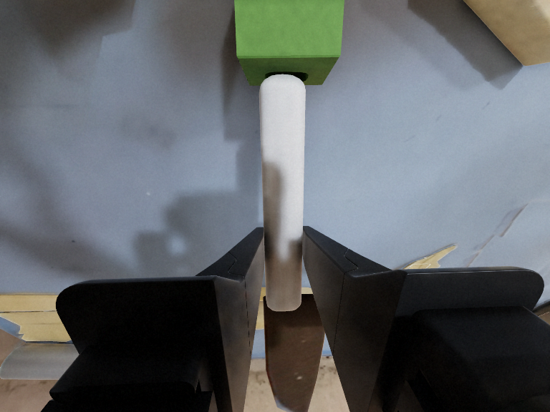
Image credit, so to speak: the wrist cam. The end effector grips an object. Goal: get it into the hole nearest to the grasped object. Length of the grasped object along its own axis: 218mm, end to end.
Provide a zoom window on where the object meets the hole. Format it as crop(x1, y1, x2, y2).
crop(180, 0, 430, 250)
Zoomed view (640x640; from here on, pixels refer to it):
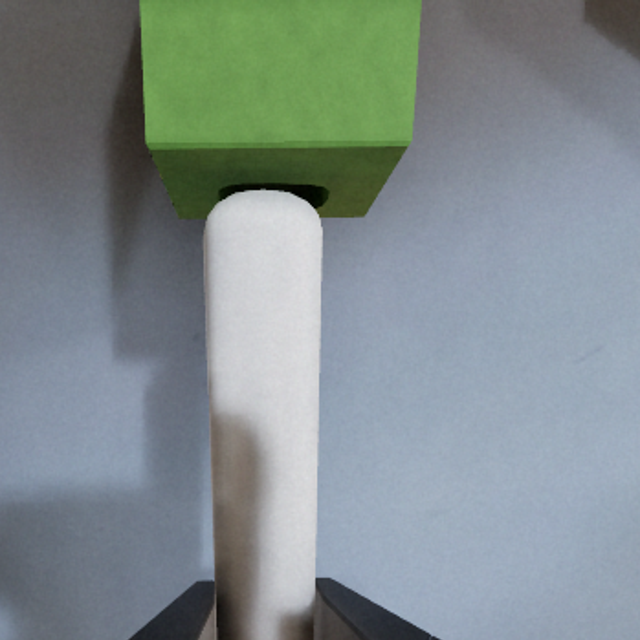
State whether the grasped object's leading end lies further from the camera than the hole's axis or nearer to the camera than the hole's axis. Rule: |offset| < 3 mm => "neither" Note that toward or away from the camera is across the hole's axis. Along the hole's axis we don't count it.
Nearer
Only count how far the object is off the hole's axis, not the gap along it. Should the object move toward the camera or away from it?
away
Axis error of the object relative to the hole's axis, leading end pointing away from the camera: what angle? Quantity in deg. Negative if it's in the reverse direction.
-1
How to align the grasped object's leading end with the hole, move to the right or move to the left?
Right
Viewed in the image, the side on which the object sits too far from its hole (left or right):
Left
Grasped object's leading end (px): (261, 193)
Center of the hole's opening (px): (272, 198)
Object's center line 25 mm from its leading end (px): (262, 351)
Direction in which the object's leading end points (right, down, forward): [-0.01, -0.97, -0.26]
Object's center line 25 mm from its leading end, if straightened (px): (261, 351)
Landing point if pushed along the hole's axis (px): (262, 174)
